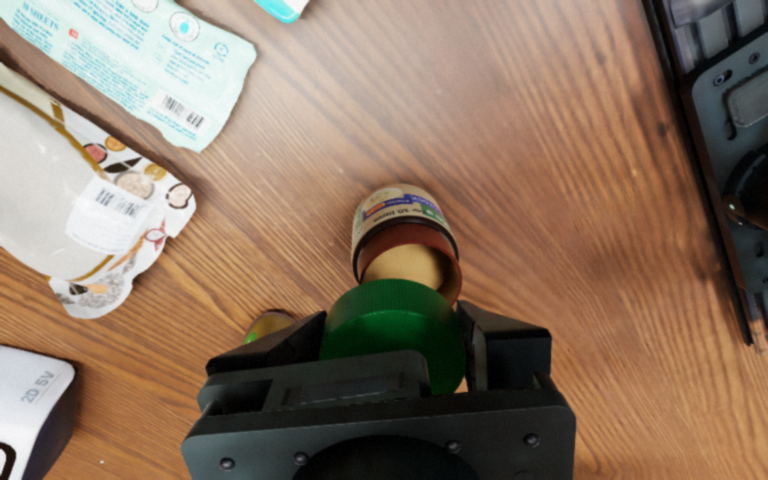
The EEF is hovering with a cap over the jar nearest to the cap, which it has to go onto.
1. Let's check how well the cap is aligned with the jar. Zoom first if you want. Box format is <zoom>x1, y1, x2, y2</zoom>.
<zoom>270, 160, 540, 430</zoom>
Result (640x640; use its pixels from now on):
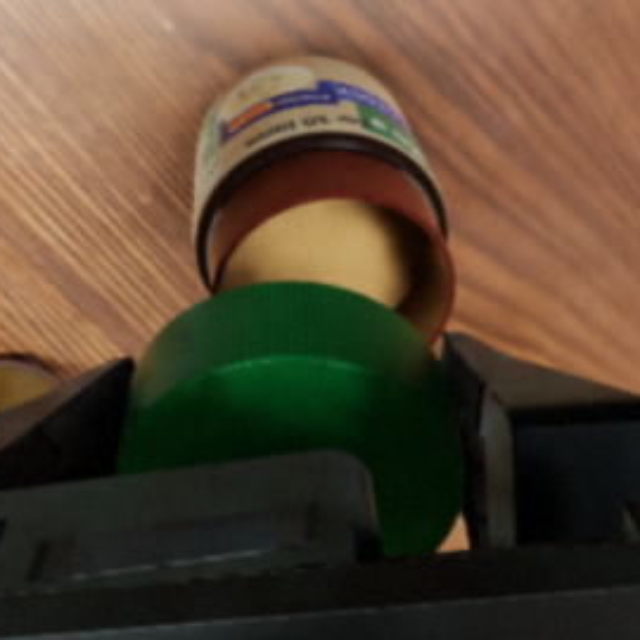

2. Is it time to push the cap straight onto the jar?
No. Swing the cap's rear end 3.7° right, pivoting on its leading end. Shift the cap 14.4 mm right and 4.7 mm closer to the camera. Then guide it straight on.

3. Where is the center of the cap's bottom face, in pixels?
[287, 412]

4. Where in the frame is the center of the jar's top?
[334, 299]

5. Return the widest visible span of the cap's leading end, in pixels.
318

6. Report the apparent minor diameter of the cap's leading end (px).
243

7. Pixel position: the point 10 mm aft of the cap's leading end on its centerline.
[288, 446]

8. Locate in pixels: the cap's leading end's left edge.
[132, 430]

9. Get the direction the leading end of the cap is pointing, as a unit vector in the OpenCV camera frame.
[0.00, -0.48, 0.88]

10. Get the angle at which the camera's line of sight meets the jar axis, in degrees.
36.8

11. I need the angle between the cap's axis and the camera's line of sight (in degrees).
42.3

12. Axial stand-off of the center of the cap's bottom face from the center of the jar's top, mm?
30.3 mm

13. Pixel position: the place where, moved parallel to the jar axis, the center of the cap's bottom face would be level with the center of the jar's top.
[277, 324]
